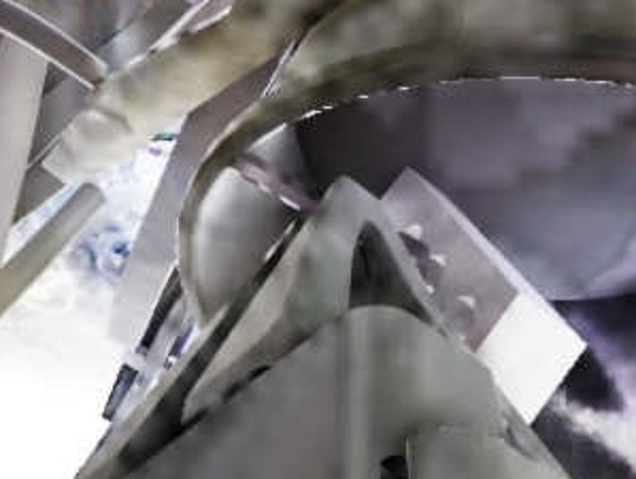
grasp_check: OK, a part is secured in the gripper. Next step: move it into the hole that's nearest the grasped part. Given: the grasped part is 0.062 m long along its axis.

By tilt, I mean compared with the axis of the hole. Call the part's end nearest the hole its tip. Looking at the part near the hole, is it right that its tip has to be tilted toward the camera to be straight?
Yes

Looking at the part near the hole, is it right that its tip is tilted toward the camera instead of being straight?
No

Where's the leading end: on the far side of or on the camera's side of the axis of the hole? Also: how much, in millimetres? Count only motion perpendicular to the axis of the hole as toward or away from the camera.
Camera's side, 8.0 mm

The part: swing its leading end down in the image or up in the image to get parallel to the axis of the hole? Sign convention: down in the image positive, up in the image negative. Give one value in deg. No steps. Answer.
6

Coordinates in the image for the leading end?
(416, 264)

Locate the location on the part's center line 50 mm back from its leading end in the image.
(272, 180)

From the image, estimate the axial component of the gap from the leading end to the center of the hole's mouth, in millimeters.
9.5 mm

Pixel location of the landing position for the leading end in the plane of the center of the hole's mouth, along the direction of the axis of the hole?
(441, 284)

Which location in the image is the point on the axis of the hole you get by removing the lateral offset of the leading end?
(404, 256)
